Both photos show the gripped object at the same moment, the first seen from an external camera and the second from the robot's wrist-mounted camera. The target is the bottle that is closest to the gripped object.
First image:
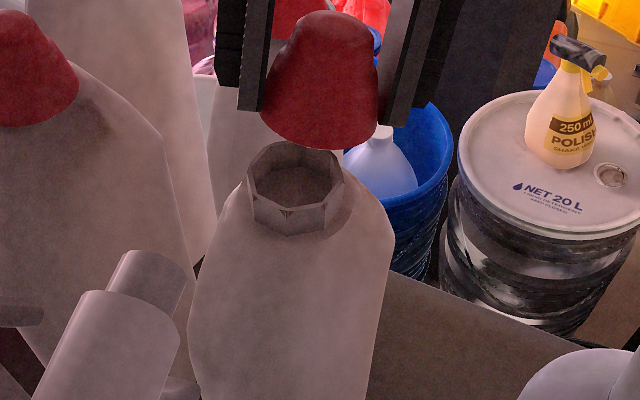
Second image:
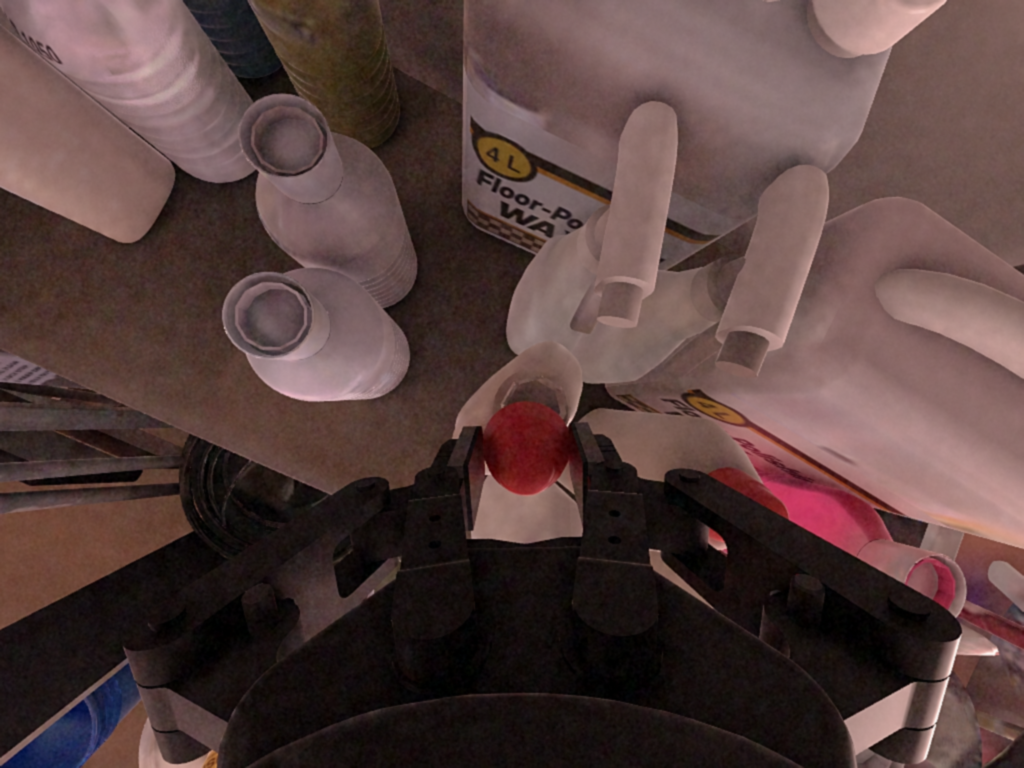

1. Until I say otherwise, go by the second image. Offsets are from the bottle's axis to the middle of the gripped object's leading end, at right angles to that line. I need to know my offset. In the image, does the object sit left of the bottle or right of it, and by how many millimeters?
Left of it, 6.1 mm
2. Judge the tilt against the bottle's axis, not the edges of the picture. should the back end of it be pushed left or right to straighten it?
right
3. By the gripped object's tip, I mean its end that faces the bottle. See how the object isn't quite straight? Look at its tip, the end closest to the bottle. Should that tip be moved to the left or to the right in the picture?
Left
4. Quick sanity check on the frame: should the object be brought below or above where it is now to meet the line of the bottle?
Above
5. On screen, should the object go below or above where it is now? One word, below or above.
above
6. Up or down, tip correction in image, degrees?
Down 8°
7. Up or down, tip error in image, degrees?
Up 8°
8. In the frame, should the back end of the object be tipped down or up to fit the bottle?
up
